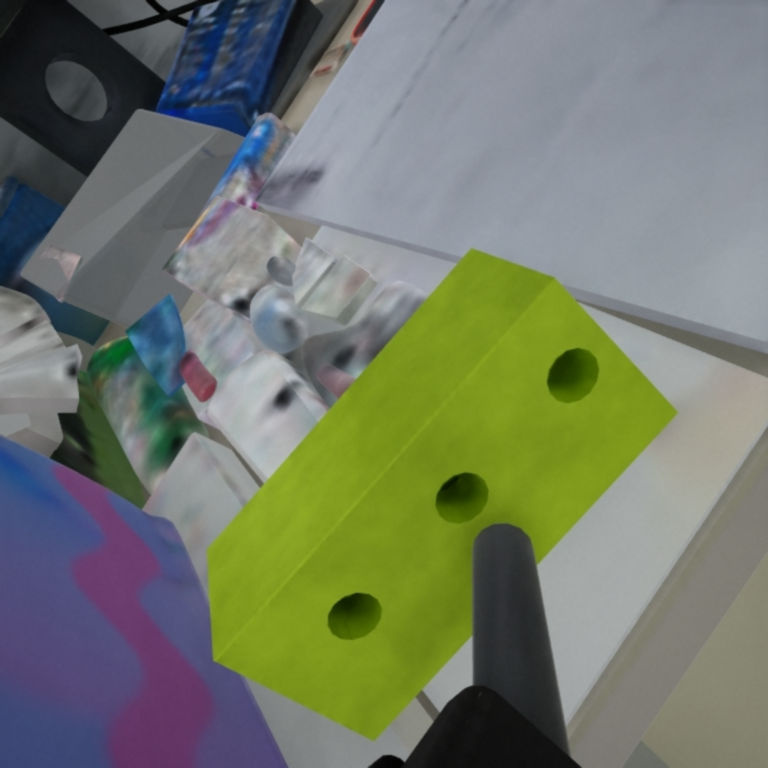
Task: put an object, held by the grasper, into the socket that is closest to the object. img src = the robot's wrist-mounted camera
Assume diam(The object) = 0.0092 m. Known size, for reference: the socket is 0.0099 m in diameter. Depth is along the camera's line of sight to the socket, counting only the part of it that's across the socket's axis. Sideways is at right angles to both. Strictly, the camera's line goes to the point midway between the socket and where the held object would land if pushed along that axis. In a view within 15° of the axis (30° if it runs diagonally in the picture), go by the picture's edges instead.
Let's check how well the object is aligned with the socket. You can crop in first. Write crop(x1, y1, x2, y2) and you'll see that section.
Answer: crop(310, 348, 730, 768)
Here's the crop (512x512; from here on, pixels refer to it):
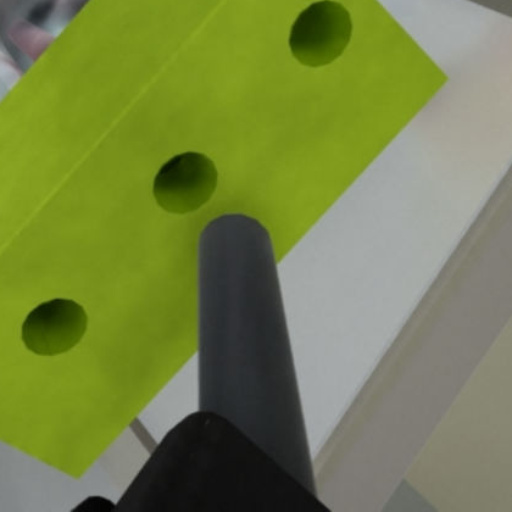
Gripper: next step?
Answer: Tilt the object's tail end 16.1° to the right and 17.0° further from the camera, pivoting on its leading end. Then slide it straight in.
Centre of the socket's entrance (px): [185, 183]
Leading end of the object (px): [234, 243]
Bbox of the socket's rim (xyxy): [153, 152, 217, 213]
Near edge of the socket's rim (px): [167, 160]
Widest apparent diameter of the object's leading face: 74 px
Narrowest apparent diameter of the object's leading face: 65 px
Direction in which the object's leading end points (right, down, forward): [0.12, -0.27, 0.96]
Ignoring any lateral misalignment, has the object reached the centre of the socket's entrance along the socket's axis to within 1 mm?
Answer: No
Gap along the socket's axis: 15.6 mm
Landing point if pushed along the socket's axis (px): [186, 183]
